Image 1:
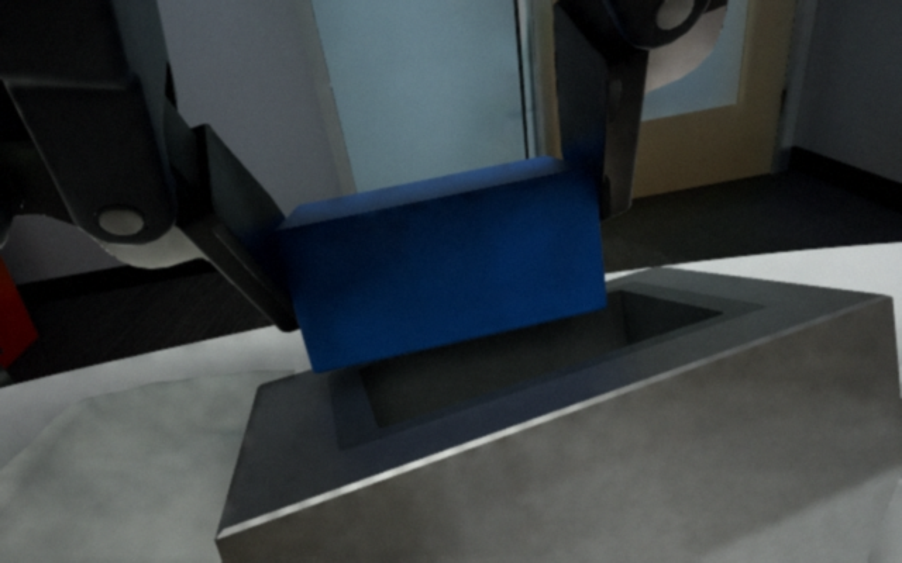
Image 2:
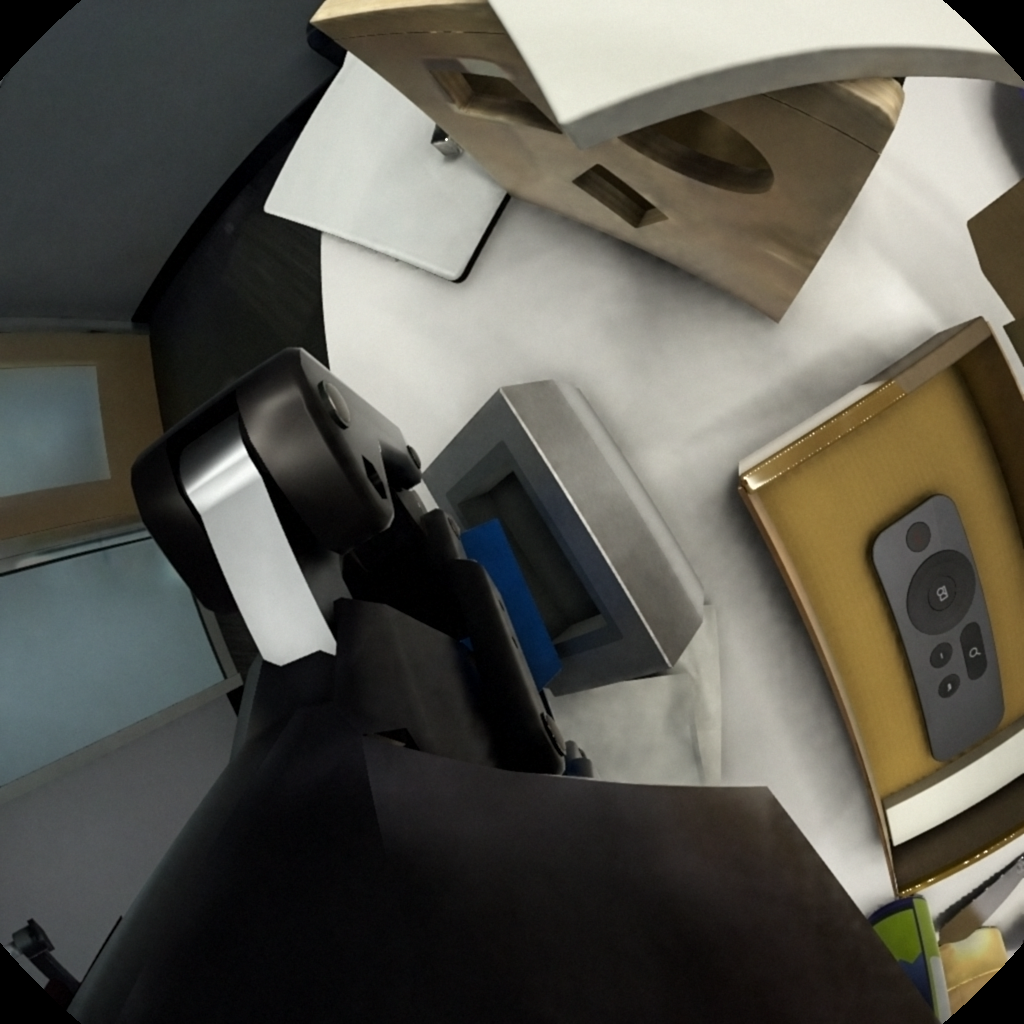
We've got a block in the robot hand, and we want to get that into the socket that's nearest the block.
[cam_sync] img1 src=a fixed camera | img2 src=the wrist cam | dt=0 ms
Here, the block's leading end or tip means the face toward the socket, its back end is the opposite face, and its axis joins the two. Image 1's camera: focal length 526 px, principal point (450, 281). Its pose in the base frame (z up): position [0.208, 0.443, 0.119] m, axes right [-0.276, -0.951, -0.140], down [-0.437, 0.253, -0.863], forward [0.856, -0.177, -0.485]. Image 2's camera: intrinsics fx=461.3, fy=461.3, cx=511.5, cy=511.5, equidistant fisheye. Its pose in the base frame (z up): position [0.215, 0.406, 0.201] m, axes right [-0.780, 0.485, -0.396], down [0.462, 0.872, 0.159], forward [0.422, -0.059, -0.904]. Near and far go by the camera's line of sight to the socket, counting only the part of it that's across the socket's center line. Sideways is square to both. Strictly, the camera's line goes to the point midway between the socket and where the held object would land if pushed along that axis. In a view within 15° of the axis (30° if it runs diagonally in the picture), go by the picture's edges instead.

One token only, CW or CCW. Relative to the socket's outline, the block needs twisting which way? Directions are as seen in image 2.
CCW
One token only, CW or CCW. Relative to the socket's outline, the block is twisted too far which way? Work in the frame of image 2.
CW
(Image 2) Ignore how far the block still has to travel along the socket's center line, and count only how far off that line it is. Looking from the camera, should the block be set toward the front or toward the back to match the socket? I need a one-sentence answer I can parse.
It should be set toward the front.
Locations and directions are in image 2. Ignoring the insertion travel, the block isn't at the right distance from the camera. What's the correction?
Bring it closer to the camera.
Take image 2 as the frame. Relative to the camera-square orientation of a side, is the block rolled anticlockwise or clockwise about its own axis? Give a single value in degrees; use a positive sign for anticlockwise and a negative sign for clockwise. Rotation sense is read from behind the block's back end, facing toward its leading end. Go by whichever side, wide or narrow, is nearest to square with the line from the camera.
-15
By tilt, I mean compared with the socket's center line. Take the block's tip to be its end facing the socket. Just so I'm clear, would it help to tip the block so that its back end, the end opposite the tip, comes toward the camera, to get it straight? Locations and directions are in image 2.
No
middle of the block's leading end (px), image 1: (454, 315)
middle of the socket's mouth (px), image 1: (526, 343)
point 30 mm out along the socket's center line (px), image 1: (493, 189)
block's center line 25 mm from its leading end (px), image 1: (432, 204)
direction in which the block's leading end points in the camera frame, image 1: [0.18, 0.93, 0.32]
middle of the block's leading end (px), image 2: (502, 602)
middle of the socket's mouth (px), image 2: (526, 560)
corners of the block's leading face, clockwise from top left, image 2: (443, 540), (498, 516), (564, 667), (505, 675)
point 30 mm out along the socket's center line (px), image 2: (466, 598)
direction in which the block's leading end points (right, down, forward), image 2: [0.53, -0.23, 0.81]
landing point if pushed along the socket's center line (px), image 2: (510, 597)
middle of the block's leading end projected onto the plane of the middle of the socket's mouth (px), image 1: (459, 336)
